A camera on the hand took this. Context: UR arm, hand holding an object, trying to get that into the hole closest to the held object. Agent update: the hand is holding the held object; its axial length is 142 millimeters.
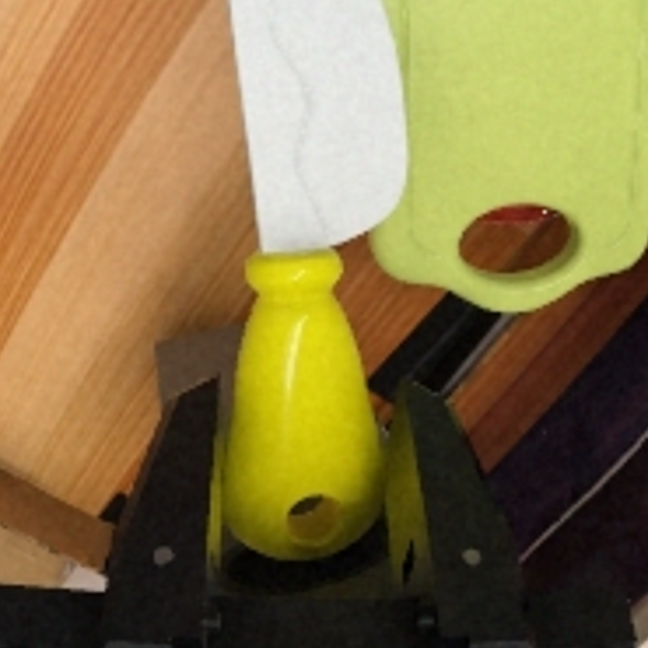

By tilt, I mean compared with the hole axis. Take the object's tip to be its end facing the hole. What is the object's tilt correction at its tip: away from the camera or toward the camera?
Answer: The tip needs 11° away from the camera.
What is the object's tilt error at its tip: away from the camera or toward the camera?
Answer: The tip is off by 11° toward the camera.
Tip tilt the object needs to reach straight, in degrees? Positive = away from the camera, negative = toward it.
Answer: +11°
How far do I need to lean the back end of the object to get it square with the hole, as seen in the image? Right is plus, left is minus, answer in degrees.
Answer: -6°
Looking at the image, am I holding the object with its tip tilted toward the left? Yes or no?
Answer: Yes
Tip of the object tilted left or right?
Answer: Left
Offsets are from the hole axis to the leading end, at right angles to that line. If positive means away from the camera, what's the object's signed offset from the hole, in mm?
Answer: -1.7 mm
